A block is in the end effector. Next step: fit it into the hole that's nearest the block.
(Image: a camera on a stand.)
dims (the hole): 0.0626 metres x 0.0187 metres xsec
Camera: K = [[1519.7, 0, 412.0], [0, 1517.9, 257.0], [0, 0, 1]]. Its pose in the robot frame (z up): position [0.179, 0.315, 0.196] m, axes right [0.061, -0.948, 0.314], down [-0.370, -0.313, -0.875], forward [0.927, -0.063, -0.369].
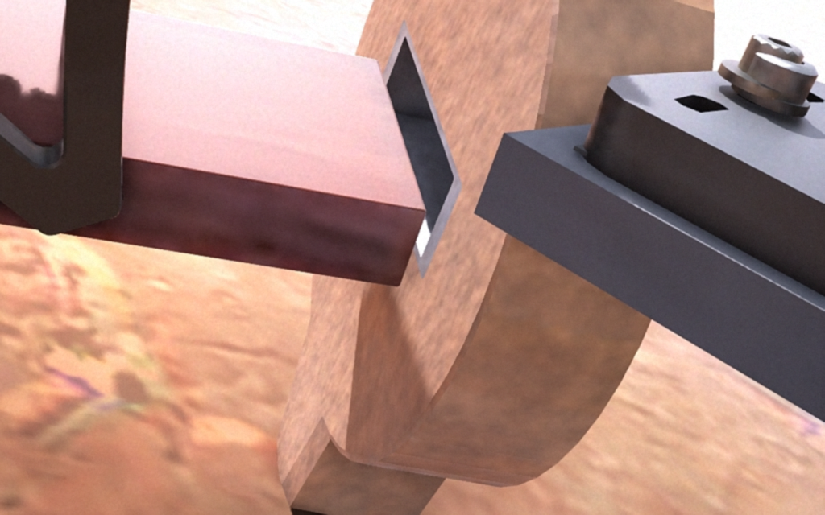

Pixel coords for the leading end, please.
x=388, y=166
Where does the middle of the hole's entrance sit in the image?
x=412, y=139
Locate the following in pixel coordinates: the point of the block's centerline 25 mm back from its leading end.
x=271, y=145
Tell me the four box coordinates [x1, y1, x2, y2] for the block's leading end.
[356, 59, 428, 289]
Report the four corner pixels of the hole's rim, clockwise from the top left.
x=405, y=35, x=454, y=178, x=420, y=258, x=377, y=107
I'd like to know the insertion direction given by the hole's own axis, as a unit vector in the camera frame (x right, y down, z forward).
[0.93, 0.20, 0.31]
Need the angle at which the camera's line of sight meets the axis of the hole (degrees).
73
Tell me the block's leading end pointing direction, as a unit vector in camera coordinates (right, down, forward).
[0.94, 0.15, 0.30]
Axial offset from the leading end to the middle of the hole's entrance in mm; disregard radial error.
4.8 mm
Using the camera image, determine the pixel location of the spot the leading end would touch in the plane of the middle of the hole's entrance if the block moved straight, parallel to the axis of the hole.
x=410, y=171
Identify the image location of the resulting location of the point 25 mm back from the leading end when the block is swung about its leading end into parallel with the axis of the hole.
x=272, y=139
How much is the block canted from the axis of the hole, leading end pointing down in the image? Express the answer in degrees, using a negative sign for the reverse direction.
-3
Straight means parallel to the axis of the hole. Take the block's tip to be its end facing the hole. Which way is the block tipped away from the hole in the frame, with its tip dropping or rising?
rising
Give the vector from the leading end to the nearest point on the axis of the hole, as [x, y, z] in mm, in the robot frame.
[5.7, 1.6, 5.0]
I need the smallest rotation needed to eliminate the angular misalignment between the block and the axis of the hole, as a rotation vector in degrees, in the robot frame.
[3, 1, -1]
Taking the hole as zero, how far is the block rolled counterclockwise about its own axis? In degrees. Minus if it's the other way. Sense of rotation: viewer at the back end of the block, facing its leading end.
-1
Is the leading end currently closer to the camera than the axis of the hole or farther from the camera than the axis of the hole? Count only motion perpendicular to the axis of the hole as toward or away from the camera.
Closer
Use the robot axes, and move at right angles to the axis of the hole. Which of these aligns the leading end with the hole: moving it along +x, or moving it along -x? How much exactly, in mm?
5.7 mm +x
